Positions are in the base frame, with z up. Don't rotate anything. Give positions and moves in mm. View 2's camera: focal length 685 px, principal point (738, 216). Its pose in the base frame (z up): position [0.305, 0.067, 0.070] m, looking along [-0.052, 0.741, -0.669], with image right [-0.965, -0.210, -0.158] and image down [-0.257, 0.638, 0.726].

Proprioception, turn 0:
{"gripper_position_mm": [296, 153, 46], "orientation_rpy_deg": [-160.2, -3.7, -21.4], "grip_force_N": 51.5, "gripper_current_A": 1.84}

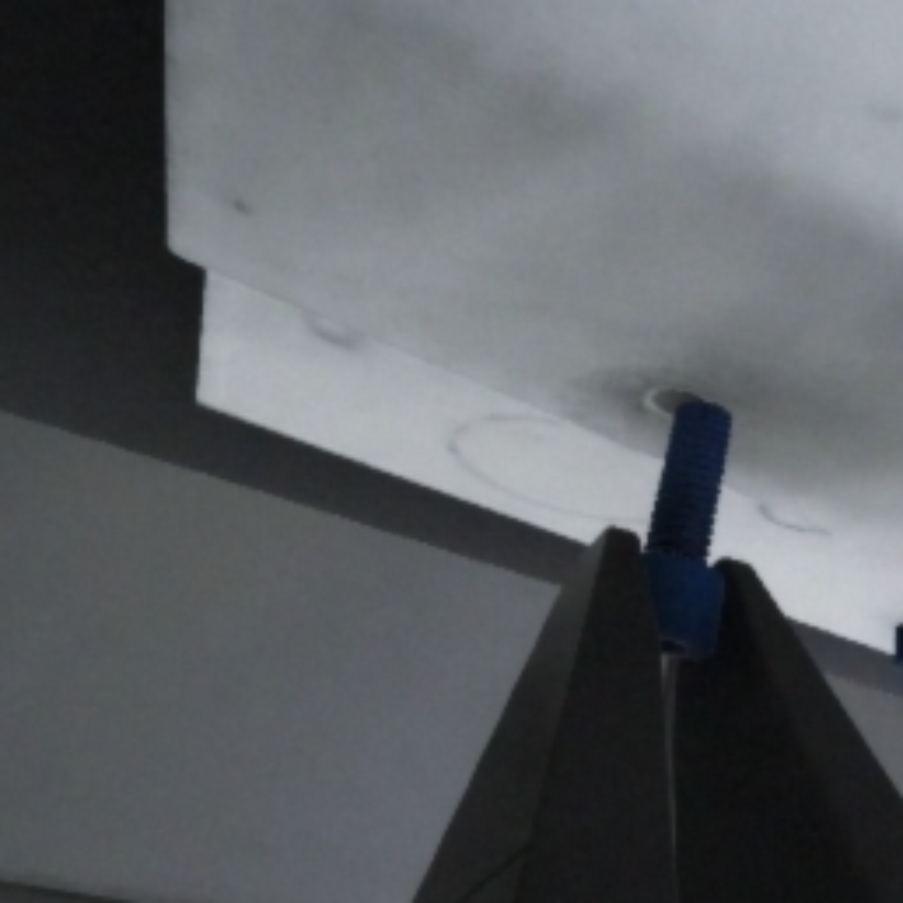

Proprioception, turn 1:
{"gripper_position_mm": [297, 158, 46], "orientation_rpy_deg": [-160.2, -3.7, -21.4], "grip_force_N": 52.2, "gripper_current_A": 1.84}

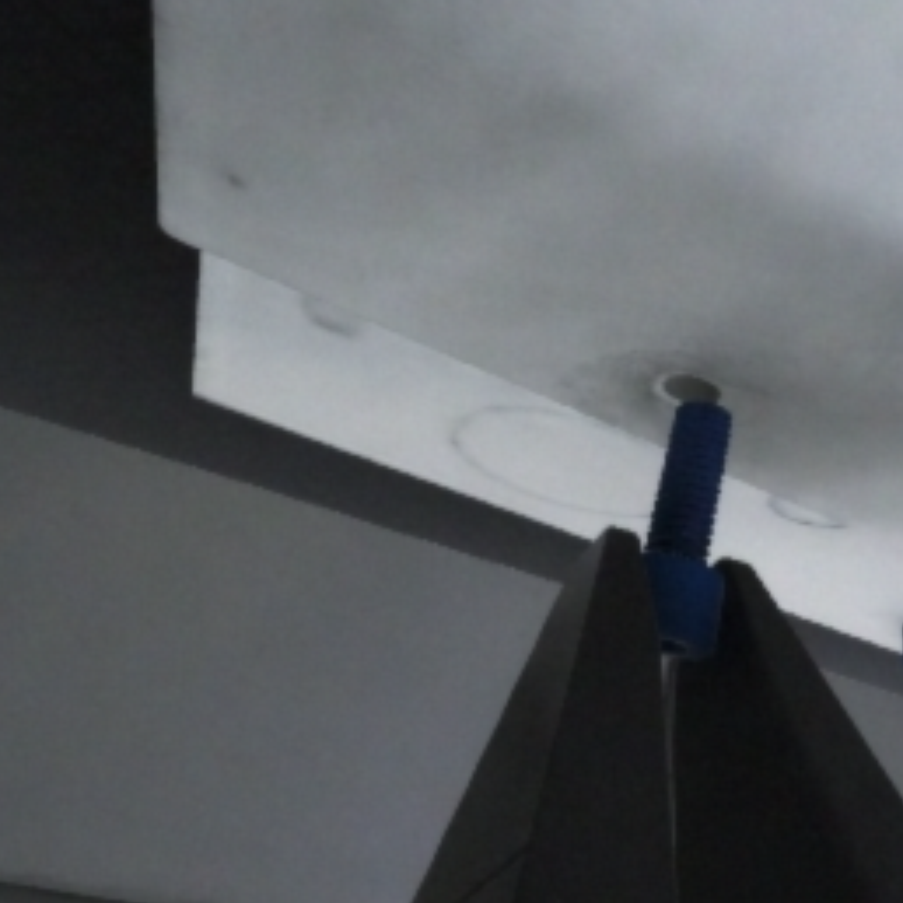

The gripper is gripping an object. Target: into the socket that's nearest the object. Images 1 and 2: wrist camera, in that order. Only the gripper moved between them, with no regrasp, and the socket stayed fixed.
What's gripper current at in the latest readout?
1.84 A

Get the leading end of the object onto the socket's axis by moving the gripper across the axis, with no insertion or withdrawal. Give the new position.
[299, 166, 46]

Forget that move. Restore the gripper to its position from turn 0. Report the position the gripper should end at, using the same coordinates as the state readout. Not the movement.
[296, 153, 46]

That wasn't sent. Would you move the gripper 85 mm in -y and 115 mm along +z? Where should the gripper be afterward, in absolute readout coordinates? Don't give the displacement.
[297, 73, 161]
